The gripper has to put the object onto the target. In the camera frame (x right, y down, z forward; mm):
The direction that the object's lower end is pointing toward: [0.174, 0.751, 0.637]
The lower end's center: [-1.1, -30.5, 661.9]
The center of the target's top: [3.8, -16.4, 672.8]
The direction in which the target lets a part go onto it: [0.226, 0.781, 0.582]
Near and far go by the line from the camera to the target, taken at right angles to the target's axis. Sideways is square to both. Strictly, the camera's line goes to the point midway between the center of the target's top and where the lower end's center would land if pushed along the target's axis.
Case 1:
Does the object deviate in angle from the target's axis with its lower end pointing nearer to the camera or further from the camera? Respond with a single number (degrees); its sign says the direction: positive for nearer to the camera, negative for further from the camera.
-4
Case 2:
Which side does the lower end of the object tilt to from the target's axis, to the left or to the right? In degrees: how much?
Left, 2°
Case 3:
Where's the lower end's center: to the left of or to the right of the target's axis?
Left
